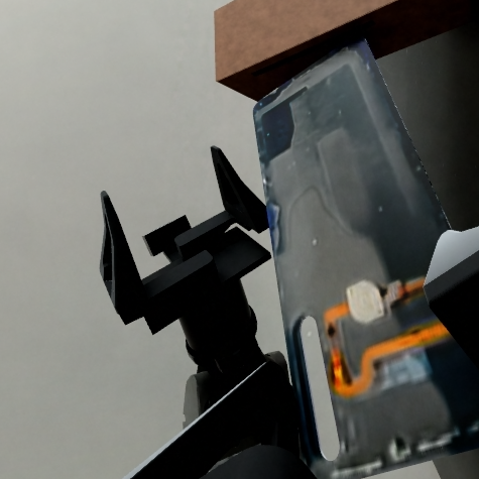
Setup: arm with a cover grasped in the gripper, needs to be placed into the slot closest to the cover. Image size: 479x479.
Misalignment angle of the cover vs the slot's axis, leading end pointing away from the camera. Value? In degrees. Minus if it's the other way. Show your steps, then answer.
If it were straight, the cover would be seen about 60° from end-on
It's seen about 43° from end-on
Its back end leans 60 - 43 = 17° closer to the camera, so its leading end points farther from the camera
=> 17
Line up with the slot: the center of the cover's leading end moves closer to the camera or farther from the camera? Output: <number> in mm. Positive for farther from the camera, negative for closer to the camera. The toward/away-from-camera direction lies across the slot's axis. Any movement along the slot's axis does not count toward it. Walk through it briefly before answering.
Leading end at (303, 70), slot at (309, 50)
Gap along the axis ≈ 9.7 mm
Pushed straight in, it lands at (301, 54)
Its miss has a component of 2.7 px farther from the camera
Scale that way ≈ 1.02 px/mm
Offset = 2.7 / 1.02 = 2.6 mm
=> -2.6
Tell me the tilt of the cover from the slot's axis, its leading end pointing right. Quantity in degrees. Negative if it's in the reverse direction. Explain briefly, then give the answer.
Leading end at (303, 70)
50 mm back along its center line: (326, 144)
If it were straight, that would be at (315, 162)
The difference has a component of 12.9 px right
At about 2.2 px/mm, that's 12.9 / 2.2 = 5.9 mm
Its back end leans asin(5.9 / 50) = 7° that way, so its leading end points left
=> -7
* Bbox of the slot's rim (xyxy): [254, 20, 372, 76]
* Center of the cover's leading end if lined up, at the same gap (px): (311, 66)
